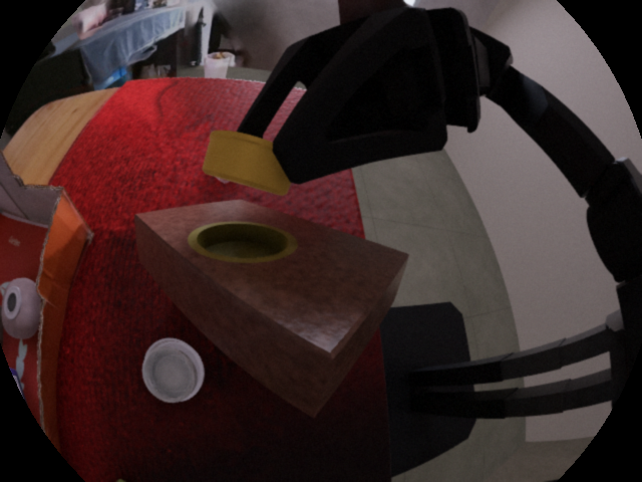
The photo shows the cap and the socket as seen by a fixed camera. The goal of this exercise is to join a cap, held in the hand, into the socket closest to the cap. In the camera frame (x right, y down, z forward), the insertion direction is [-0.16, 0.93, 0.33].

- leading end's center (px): [243, 184]
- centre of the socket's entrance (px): [242, 237]
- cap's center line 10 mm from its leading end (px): [252, 155]
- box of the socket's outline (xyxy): [196, 223, 288, 257]
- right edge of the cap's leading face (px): [285, 196]
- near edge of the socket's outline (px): [242, 257]
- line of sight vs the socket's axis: 69 degrees
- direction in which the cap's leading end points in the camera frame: [-0.30, 0.95, 0.12]
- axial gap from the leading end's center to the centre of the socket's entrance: 18 mm
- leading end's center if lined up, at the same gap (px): [246, 185]
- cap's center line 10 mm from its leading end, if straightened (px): [246, 154]
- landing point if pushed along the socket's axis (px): [239, 235]
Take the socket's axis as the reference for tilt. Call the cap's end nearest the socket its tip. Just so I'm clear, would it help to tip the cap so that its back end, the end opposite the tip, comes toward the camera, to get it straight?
Yes
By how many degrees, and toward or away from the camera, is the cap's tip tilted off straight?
9 degrees, toward the camera.
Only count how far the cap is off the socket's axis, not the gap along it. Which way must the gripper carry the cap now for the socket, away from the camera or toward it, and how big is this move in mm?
Toward the camera, 2 mm.
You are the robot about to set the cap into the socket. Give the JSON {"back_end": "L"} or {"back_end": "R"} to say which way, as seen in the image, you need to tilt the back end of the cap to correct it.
{"back_end": "L"}
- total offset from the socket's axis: 2 mm
